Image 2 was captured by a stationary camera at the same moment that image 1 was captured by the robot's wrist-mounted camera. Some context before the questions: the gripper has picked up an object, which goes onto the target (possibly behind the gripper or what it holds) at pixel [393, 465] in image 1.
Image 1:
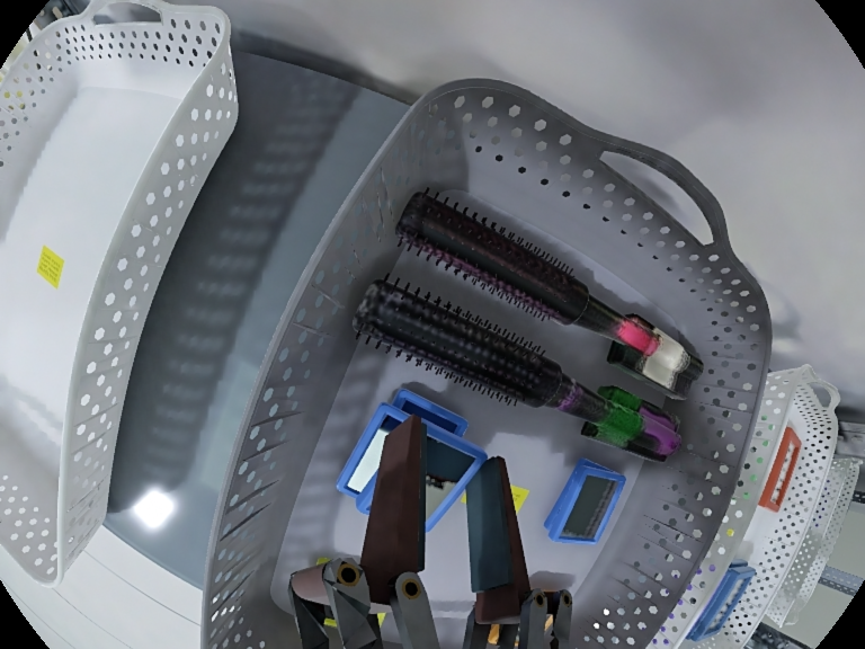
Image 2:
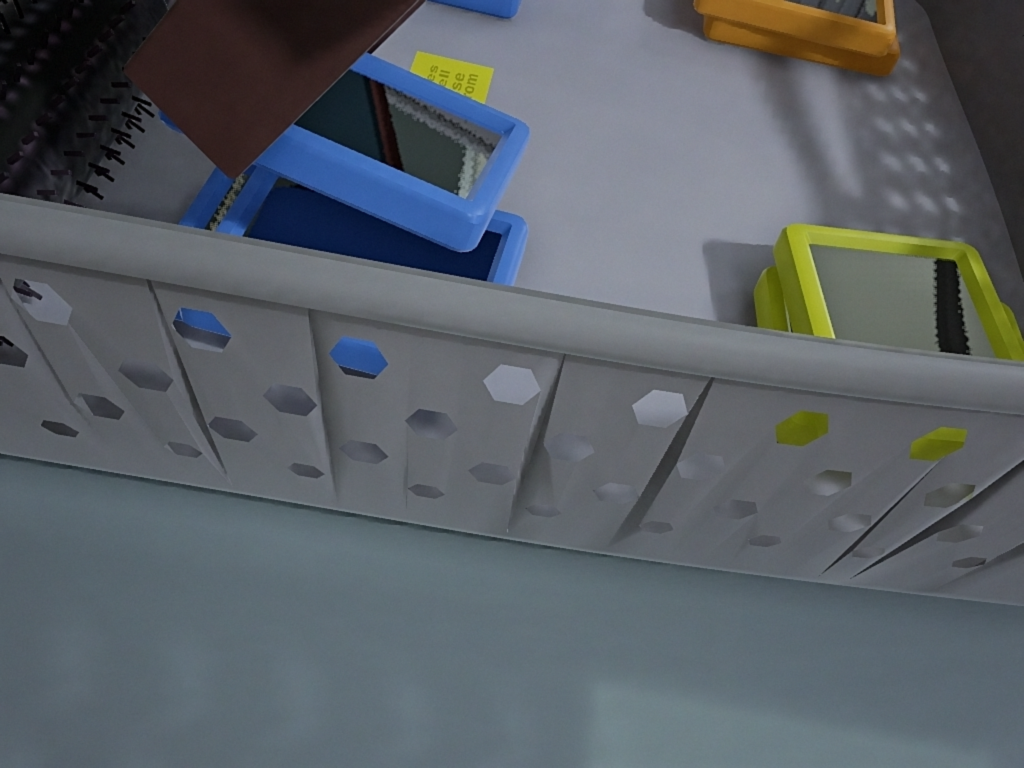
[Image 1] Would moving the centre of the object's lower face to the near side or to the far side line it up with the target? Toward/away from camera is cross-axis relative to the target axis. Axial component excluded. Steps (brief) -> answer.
Image 1: leading end at (420, 476), target at (393, 465)
Image 2: leading end at (356, 142), target at (364, 251)
Let g be the gap along the axis, d the offset away from image 1's camera, and s the offset to the right in image 1
s ≈ 10.1 mm
In image 1 it looks 8.1 mm out along the axis: 0.36 g + 0.93 d - 0.07 s = 8.1
In image 2 it looks 18.4 mm out along the axis: 0.73 g + 0.34 d + 0.59 s = 18.4
Solving: g = 15.4 mm, d = 3.5 mm
Final answer: Near side

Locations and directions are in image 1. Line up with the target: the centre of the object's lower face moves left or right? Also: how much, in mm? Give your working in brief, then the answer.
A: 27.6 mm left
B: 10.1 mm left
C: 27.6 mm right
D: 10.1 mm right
Leading end at (420, 476), target at (393, 465)
Gap along the axis ≈ 15.3 mm
Pushed straight on, it lands at (415, 465)
Its miss has a component of 20.0 px right
Scale that way ≈ 1.99 px/mm
Offset = 20.0 / 1.99 = 10.1 mm
Final answer: B

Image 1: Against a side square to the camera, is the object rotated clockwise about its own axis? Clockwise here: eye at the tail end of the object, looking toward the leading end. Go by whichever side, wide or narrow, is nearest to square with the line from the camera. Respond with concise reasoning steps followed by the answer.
Across its leading end, its midline runs from (390, 514) to (452, 432)
Square to the camera, that would run from (368, 498) to (471, 453)
So it's rolled about 36° counterclockwise
Final answer: No

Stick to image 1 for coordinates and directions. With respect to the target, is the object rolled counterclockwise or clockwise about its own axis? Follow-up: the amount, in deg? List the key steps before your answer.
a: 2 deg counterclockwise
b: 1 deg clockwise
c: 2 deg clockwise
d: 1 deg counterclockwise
Across its leading end, its midline runs from (390, 514) to (452, 432)
Matched to the target, that would run from (391, 515) to (451, 432)
So it's rolled about 2° clockwise
Final answer: c

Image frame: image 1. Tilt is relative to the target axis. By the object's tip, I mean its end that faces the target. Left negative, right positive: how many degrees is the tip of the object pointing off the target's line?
-2°

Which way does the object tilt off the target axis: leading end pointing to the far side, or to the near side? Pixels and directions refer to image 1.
Near side

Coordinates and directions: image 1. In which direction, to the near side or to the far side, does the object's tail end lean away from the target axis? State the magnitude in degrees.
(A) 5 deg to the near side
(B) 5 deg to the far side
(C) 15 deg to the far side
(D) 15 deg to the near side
C
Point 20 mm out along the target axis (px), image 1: (397, 480)
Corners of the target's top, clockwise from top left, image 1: (383, 401), (454, 439), (403, 521), (333, 488)
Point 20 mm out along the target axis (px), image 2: (367, 159)
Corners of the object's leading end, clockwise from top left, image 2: (149, 122), (262, 44), (522, 158), (470, 260)
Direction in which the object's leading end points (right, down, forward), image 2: [-0.34, 0.73, 0.60]
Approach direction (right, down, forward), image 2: [-0.14, 0.63, 0.76]
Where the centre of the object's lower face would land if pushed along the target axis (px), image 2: (355, 211)

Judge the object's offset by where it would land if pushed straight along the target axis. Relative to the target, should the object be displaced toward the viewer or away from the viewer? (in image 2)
Toward the viewer

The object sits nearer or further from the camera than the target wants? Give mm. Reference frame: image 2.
Further, 10.6 mm.
